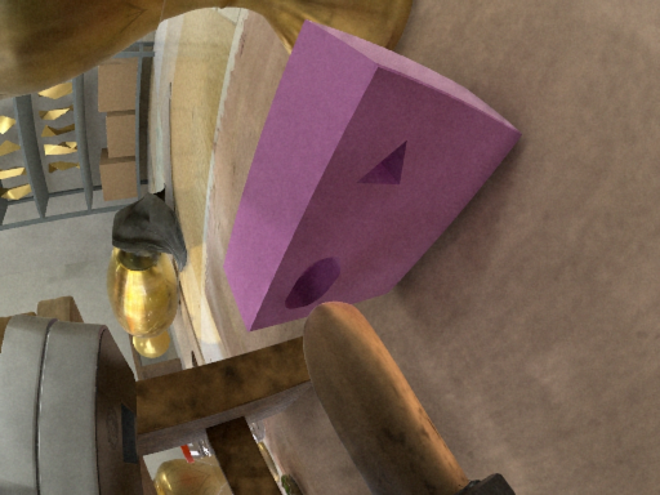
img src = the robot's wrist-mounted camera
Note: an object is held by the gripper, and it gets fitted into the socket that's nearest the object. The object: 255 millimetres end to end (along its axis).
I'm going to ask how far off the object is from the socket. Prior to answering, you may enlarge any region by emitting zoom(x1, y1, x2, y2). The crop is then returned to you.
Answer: zoom(220, 195, 520, 495)
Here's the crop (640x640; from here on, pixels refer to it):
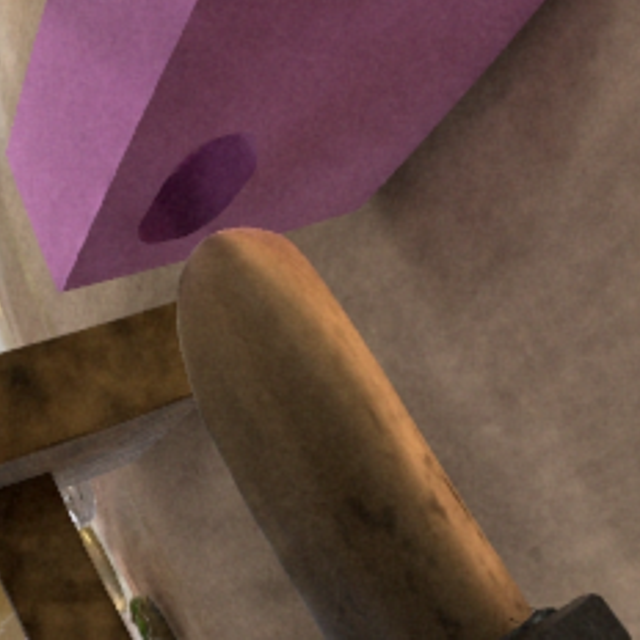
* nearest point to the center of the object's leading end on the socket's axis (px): [225, 236]
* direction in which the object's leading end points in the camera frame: [-0.46, -0.75, 0.47]
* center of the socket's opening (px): [201, 192]
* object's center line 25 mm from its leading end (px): [283, 375]
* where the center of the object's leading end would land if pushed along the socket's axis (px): [184, 195]

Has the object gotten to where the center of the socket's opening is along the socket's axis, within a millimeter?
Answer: no

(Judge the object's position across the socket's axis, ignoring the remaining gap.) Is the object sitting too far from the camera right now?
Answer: No

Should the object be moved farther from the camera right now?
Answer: Yes
